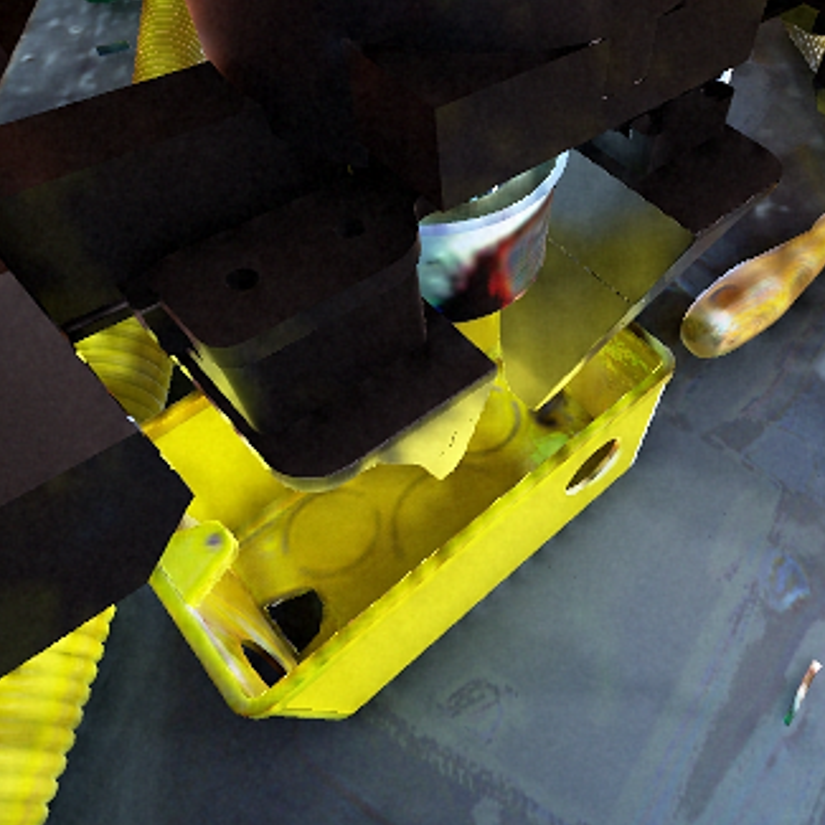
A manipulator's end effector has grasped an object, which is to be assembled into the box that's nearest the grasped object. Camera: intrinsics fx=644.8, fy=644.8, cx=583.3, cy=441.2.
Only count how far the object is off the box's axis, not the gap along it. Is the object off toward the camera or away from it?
away
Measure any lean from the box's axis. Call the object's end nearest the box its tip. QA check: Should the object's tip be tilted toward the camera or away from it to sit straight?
The tip should be tilted 3° toward the camera.
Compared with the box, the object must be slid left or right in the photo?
Left
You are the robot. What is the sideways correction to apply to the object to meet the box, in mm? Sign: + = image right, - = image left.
-16.9 mm
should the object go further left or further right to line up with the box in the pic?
further left
